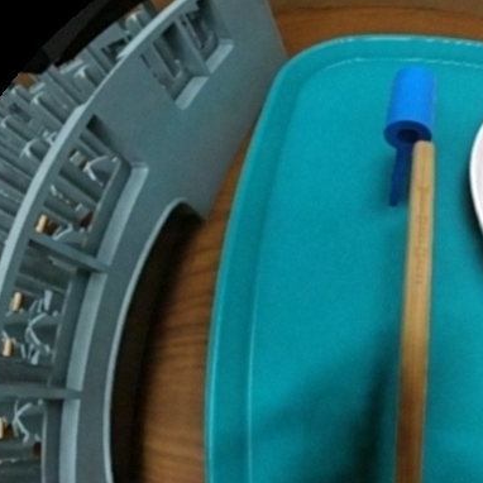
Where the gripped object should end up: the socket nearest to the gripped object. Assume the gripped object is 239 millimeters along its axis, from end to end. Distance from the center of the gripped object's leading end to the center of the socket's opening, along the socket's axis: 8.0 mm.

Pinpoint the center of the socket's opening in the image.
(407,136)
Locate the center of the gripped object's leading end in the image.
(423,146)
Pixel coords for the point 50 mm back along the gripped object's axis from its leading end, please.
(417,267)
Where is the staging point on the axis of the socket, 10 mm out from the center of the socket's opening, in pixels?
(405,154)
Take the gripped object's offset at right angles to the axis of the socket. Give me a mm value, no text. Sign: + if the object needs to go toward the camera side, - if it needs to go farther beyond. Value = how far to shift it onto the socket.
-3
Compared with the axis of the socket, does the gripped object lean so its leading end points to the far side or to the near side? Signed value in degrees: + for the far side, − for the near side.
2
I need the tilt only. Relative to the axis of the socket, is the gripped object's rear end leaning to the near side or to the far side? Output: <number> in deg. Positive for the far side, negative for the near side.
-2
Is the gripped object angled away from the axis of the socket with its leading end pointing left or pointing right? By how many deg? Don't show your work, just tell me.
Left, 1 degree
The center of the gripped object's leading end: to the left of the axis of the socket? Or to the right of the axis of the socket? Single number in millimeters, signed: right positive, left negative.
6
